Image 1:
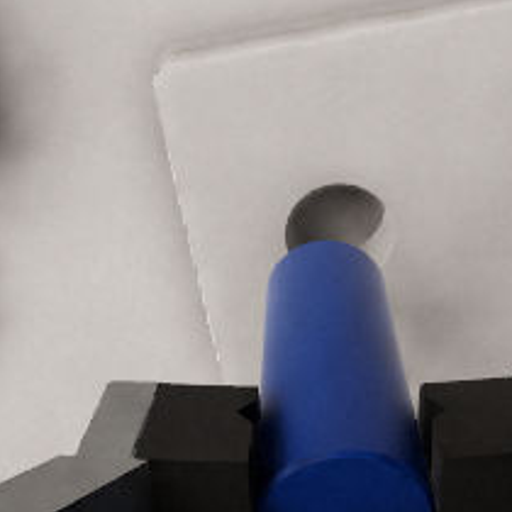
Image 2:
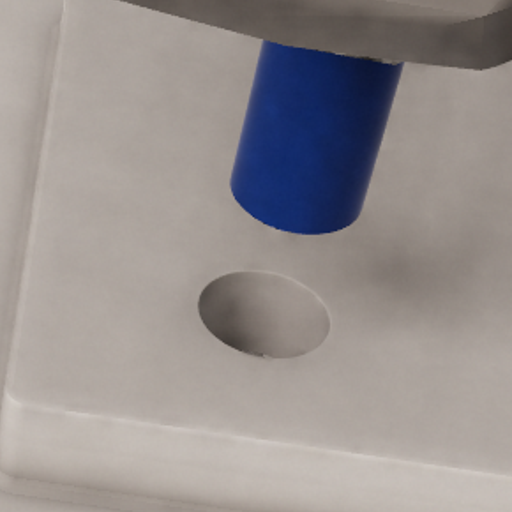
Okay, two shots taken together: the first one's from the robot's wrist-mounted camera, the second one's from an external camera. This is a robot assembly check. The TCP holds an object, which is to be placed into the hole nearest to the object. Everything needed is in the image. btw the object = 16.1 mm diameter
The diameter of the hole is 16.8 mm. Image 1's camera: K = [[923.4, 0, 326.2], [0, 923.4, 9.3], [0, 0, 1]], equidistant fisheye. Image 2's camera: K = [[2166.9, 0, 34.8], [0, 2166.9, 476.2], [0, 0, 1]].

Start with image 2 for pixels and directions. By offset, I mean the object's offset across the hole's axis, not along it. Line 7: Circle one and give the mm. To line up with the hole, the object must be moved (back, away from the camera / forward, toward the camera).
Back, away from the camera, 2.9 mm
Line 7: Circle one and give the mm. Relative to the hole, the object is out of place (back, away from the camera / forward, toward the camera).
Forward, toward the camera, 2.9 mm
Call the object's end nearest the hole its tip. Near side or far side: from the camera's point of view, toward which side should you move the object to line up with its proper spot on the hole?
Far side
